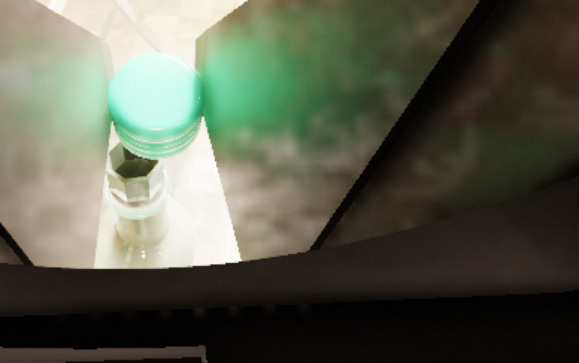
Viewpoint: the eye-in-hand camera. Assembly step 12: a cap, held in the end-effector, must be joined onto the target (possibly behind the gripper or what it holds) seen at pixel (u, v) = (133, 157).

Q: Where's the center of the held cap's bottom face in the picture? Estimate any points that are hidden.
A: (157, 118)
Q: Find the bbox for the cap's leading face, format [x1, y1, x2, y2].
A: [113, 81, 201, 159]
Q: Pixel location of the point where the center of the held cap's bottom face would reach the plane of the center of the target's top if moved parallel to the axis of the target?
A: (158, 155)
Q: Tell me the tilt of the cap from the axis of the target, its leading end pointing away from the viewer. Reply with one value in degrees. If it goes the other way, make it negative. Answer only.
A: 14
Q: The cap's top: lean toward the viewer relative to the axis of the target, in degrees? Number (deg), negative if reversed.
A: 14
